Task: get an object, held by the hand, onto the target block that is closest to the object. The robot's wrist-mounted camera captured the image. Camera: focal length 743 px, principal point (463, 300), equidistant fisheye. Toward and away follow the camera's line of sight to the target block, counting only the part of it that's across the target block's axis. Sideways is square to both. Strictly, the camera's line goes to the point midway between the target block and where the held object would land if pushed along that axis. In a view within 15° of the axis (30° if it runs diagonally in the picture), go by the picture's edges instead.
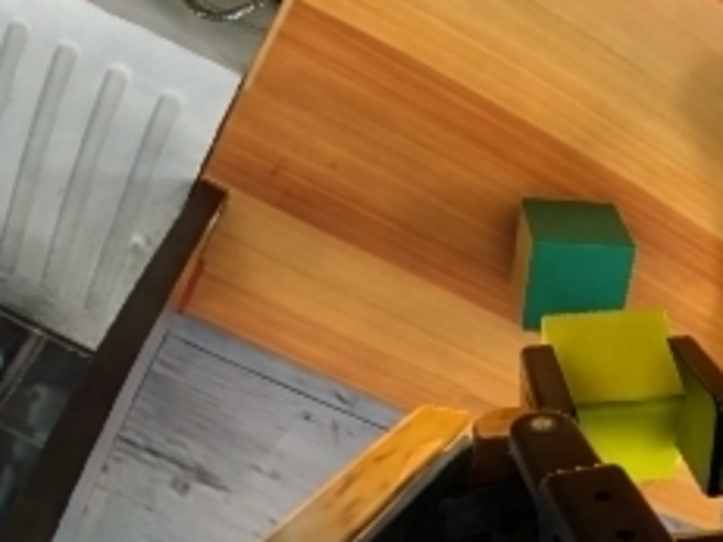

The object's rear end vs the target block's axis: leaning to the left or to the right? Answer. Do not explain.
left

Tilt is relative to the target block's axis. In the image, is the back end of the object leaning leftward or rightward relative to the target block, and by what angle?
Leftward, 3°

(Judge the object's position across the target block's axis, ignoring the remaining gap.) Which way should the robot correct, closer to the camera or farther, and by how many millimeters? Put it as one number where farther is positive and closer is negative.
-1.9 mm

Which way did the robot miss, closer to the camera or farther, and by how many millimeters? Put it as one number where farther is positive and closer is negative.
+1.9 mm

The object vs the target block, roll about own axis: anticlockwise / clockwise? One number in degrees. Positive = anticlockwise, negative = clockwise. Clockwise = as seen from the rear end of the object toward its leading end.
8

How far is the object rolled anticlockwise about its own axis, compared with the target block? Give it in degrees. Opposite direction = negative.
8

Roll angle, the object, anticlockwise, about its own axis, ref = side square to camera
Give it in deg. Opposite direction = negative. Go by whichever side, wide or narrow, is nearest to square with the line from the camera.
-13

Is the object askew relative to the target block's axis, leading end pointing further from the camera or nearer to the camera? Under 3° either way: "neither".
nearer

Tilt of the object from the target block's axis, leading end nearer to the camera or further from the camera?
nearer

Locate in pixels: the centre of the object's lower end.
(600, 355)

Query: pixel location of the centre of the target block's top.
(578, 290)

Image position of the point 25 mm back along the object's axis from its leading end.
(617, 431)

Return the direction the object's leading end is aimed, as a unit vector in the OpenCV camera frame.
[-0.03, -0.63, 0.78]

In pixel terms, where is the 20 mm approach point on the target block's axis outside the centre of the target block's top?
(592, 330)

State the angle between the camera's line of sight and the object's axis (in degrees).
45°

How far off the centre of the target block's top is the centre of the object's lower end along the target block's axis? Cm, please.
2.83 cm

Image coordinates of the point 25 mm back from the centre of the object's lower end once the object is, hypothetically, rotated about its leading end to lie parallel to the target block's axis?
(621, 421)

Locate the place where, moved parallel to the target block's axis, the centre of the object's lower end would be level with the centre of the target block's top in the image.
(580, 295)

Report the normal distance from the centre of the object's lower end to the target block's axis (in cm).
0.19 cm
